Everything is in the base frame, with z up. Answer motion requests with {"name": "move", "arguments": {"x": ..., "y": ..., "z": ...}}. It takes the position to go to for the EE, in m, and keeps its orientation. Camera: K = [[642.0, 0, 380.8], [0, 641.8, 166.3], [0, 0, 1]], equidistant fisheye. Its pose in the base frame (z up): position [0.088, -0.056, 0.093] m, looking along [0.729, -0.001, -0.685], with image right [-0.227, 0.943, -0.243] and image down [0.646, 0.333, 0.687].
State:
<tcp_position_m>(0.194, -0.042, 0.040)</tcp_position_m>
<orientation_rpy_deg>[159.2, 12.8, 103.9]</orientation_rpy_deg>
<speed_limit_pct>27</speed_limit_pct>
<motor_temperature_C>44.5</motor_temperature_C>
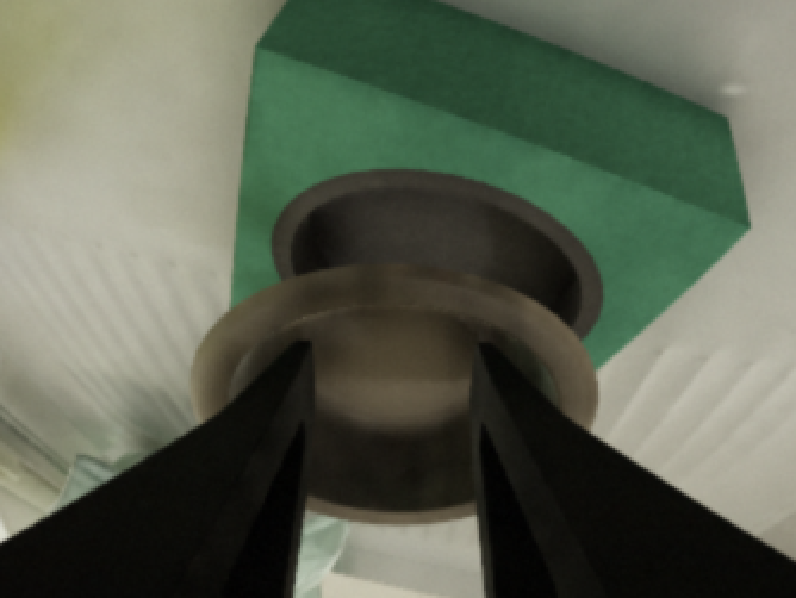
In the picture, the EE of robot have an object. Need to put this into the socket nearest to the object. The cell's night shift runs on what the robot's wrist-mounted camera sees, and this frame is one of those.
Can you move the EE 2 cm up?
{"name": "move", "arguments": {"x": 0.194, "y": -0.042, "z": 0.060}}
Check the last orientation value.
[159.2, 12.8, 103.9]
